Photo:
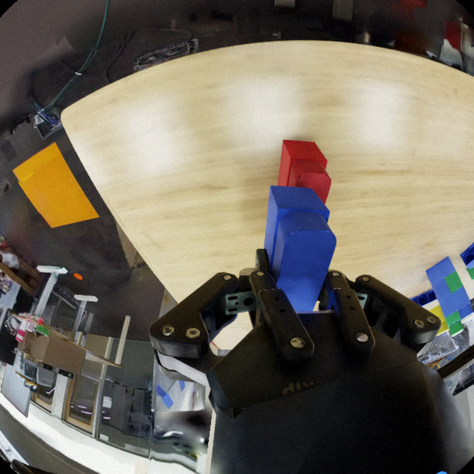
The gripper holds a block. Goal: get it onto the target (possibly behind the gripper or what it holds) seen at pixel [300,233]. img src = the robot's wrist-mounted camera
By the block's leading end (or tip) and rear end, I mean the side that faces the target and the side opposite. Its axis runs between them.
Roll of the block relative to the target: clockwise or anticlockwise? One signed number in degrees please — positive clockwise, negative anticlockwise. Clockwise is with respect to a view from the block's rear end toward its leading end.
1.4

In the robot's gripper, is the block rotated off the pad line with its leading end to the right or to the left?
left

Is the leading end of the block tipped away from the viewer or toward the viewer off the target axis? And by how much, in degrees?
14.0 deg away

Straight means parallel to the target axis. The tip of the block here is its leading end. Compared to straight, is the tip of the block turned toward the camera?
No

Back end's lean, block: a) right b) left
a

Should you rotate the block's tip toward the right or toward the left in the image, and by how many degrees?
Toward the right, 4.0°
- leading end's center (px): (280, 258)
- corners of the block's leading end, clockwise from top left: (269, 185), (312, 188), (286, 306), (256, 306)
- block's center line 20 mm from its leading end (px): (284, 274)
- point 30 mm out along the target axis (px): (307, 260)
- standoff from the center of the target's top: 21.0 mm
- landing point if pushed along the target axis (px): (278, 239)
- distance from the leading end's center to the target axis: 21.3 mm
